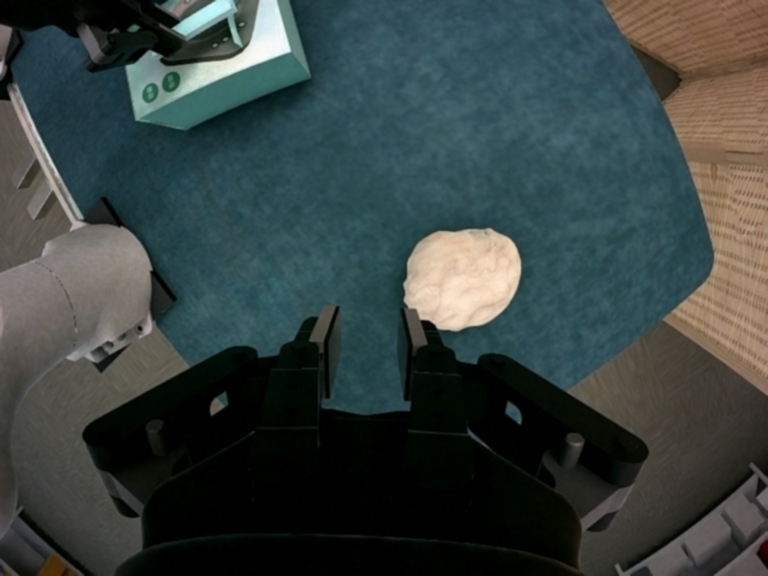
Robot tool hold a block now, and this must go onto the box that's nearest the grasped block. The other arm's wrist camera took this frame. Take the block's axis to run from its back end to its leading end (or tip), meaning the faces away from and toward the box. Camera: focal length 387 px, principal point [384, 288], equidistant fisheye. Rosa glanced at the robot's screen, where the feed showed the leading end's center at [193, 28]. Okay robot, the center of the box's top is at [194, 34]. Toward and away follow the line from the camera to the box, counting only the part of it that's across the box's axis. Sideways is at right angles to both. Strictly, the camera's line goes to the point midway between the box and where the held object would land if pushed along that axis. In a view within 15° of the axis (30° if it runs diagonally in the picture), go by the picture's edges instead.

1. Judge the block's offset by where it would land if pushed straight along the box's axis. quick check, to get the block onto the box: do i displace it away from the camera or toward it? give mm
away from the camera, 11.1 mm
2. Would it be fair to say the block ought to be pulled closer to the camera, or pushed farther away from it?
pushed
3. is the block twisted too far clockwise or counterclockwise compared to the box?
counterclockwise
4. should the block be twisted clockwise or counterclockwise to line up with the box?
clockwise
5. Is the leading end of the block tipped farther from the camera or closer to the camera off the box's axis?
Closer
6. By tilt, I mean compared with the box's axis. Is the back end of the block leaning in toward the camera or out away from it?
away
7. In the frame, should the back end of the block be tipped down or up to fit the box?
down
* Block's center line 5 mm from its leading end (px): [190, 25]
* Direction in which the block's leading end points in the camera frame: [0.06, -0.09, 0.99]
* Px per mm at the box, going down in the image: 1.1
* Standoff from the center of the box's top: 23.6 mm
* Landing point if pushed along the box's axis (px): [204, 36]
